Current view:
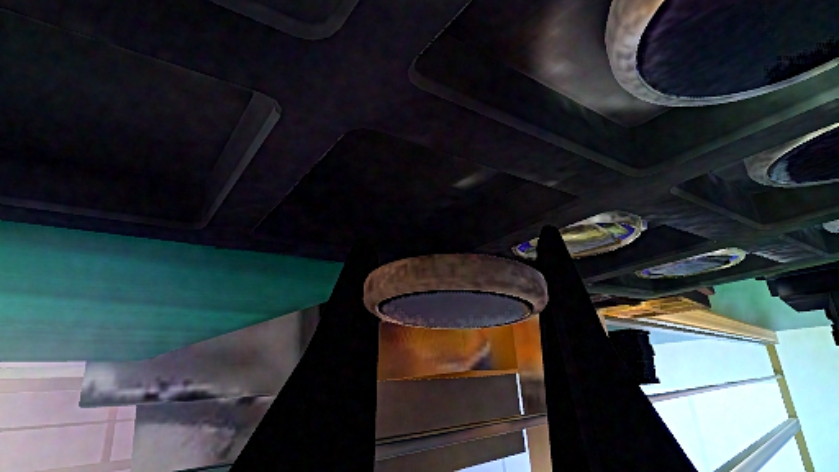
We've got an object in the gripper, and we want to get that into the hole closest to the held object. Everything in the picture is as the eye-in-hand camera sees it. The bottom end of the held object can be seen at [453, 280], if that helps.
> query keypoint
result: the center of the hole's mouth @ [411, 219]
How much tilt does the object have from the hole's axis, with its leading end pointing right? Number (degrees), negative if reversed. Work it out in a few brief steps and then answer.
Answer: Leading end at [453, 280]
10 mm back along its center line: [454, 319]
If it were straight, that would be at [457, 319]
The difference has a component of 3.2 px left
At about 4.05 px/mm, that's 3.2 / 4.05 = 0.8 mm
Its tail end leans asin(0.8 / 10) = 5° that way, so its leading end points right
Answer: 5
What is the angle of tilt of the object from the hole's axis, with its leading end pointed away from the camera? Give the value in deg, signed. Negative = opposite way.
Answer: 4
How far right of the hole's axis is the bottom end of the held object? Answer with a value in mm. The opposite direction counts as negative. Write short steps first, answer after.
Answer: Leading end at [453, 280], hole at [411, 219]
Gap along the axis ≈ 15.9 mm
Pushed straight in, it lands at [448, 222]
Its miss has a component of 37.2 px right
Scale that way ≈ 3.79 px/mm
Offset = 37.2 / 3.79 = 9.8 mm
Answer: 9.8
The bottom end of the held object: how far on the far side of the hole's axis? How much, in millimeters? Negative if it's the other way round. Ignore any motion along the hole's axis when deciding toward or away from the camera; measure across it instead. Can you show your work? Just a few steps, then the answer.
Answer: Leading end at [453, 280], hole at [411, 219]
Gap along the axis ≈ 15.9 mm
Pushed straight in, it lands at [448, 222]
Its miss has a component of 5.5 px away from the camera
Scale that way ≈ 1.37 px/mm
Offset = 5.5 / 1.37 = 4.0 mm
Answer: 4.0
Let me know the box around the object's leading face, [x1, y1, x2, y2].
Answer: [366, 248, 543, 302]
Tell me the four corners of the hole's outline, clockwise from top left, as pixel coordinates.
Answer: [354, 124], [589, 200], [437, 263], [247, 237]
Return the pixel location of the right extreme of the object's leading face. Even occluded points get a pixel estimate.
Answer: [542, 280]
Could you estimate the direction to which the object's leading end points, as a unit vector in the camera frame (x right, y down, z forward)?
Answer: [0.02, -0.92, 0.40]
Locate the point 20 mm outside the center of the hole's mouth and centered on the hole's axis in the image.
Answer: [415, 295]
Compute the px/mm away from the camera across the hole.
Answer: 1.4
